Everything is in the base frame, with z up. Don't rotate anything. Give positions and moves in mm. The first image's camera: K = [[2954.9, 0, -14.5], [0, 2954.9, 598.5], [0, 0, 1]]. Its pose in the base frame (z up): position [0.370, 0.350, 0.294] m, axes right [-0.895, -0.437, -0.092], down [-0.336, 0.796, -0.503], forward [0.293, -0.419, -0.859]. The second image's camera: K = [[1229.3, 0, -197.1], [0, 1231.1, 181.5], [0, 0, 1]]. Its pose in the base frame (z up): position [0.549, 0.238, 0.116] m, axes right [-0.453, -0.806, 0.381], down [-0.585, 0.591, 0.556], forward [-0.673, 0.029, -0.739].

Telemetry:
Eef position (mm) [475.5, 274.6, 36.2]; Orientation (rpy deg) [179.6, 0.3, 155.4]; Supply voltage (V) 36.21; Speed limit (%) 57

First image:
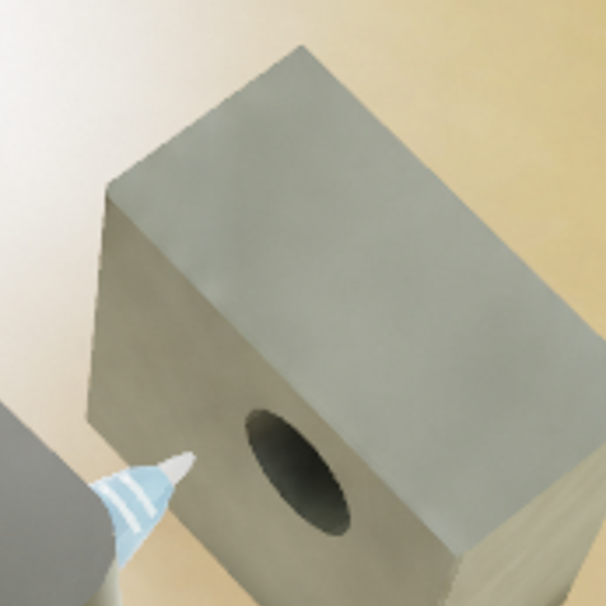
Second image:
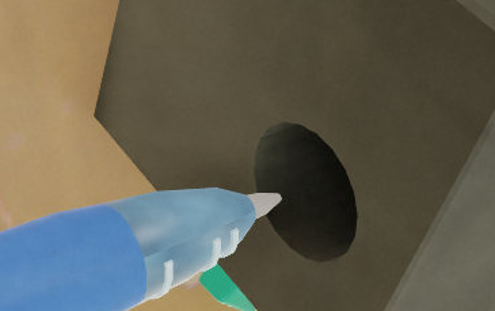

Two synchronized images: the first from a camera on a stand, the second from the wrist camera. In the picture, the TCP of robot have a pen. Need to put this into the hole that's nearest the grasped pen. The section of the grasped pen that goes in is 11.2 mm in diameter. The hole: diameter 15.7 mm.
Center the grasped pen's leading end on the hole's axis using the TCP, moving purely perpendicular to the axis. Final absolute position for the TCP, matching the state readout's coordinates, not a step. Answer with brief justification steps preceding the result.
Now at [475.5, 274.6, 36.2]
Move by [-5.7, 2.6, -5.0]
x: 475.5 - 5.7 = 469.8
y: 274.6 + 2.6 = 277.2
z: 36.2 - 5.0 = 31.2
Final answer: [469.8, 277.2, 31.2]
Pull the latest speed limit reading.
57%
